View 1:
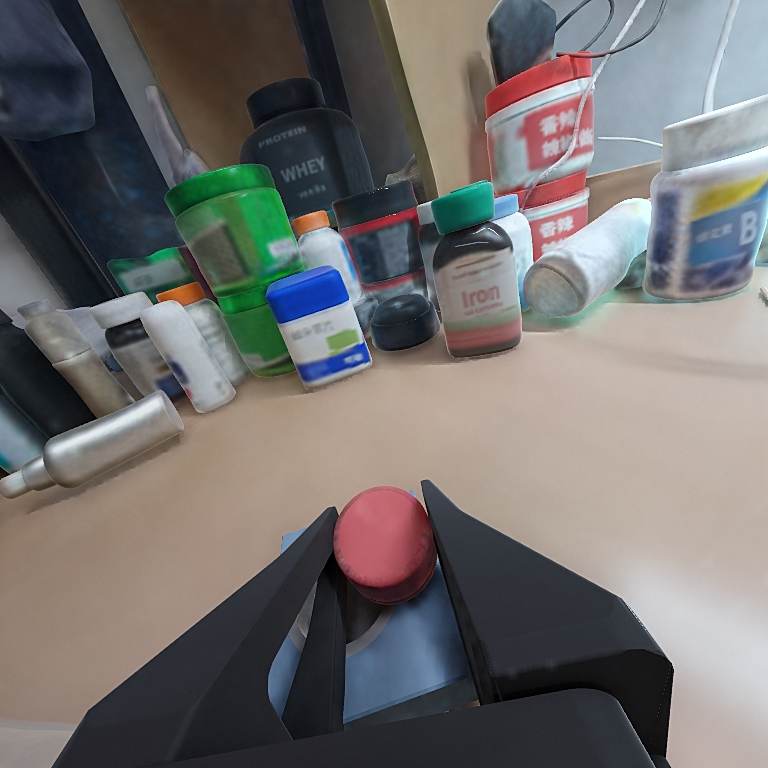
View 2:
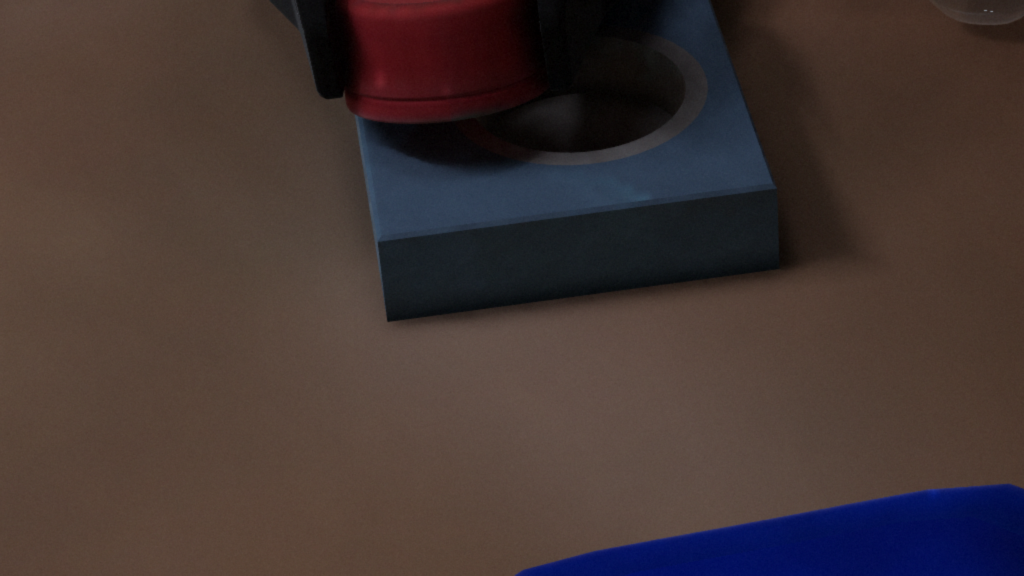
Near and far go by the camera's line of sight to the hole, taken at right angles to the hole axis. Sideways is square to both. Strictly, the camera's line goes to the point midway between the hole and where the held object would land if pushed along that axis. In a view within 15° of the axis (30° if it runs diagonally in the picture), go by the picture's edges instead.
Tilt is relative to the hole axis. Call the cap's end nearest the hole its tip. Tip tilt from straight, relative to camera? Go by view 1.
14.9° away from the camera.

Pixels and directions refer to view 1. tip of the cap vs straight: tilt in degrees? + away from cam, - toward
+14.9°

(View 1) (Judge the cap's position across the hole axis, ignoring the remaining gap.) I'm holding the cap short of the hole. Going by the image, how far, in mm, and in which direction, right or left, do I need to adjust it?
20.2 mm, left

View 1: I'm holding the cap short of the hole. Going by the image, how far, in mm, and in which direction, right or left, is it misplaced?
20.2 mm, right
